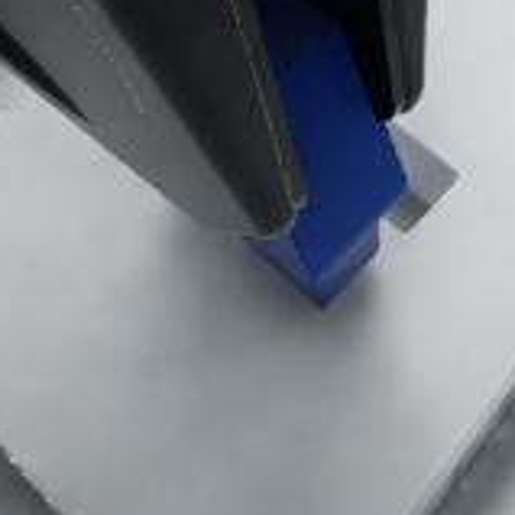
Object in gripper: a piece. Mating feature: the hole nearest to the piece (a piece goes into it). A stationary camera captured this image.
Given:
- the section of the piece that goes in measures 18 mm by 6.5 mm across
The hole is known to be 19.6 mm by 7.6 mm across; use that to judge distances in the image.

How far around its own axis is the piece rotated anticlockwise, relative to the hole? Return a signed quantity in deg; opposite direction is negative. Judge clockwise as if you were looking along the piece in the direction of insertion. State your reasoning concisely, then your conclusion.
Across its leading end, its midline runs from (243, 240) to (304, 184)
Matched to the hole, that would run from (243, 240) to (304, 184)
So it's rolled about 0°
Answer: 0
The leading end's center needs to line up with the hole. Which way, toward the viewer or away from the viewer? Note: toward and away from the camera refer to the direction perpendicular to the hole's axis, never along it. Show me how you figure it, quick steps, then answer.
Leading end at (274, 211), hole at (355, 140)
Gap along the axis ≈ 1.6 mm
Pushed straight in, it lands at (276, 219)
Its miss has a component of 66.4 px toward the viewer
Scale that way ≈ 10.26 px/mm
Offset = 66.4 / 10.26 = 6.5 mm
Answer: Away
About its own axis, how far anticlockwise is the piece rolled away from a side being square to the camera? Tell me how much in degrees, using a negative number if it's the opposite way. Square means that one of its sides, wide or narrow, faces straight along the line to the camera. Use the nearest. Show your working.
Across its leading end, its midline runs from (243, 240) to (304, 184)
Square to the camera, that would run from (233, 223) to (314, 200)
So it's rolled about 32° anticlockwise
Answer: 32
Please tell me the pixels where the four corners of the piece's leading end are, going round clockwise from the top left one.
(170, 175), (233, 124), (380, 249), (321, 311)
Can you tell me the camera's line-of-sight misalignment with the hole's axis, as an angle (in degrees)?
29°
